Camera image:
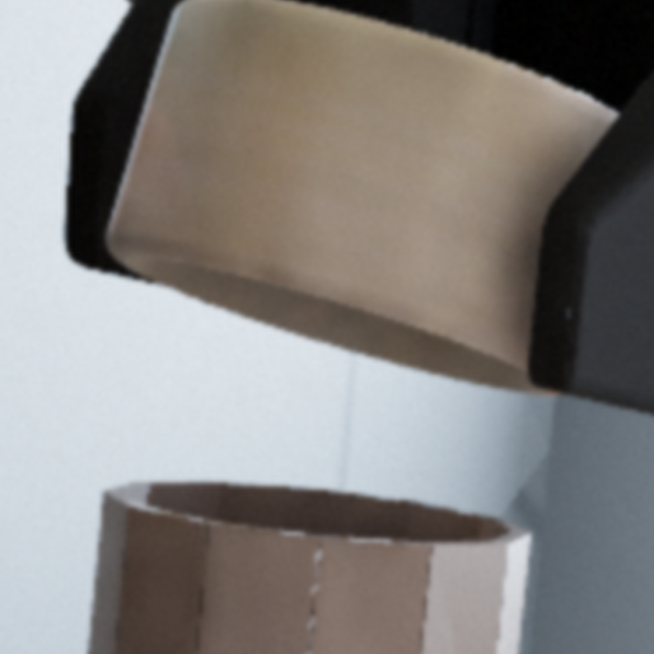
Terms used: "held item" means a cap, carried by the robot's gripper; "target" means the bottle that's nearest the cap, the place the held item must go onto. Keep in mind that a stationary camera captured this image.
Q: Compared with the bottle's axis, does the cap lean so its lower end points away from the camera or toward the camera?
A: toward

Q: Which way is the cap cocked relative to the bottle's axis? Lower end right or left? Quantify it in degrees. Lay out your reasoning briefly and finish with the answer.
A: Lower end at (338, 328)
20 mm back along its center line: (411, 90)
If it were straight, that would be at (362, 77)
The difference has a component of 50.2 px right
At about 12.56 px/mm, that's 50.2 / 12.56 = 4.0 mm
Its back end leans asin(4.0 / 20) = 12° that way, so its lower end points left
Final answer: left, 12°

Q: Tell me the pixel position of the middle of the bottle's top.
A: (317, 510)

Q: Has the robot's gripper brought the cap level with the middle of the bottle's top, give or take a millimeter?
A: no

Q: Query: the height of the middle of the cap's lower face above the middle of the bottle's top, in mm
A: 14.7 mm

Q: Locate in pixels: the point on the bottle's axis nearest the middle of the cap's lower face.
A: (334, 328)

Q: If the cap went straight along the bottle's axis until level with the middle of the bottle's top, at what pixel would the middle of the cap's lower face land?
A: (322, 510)
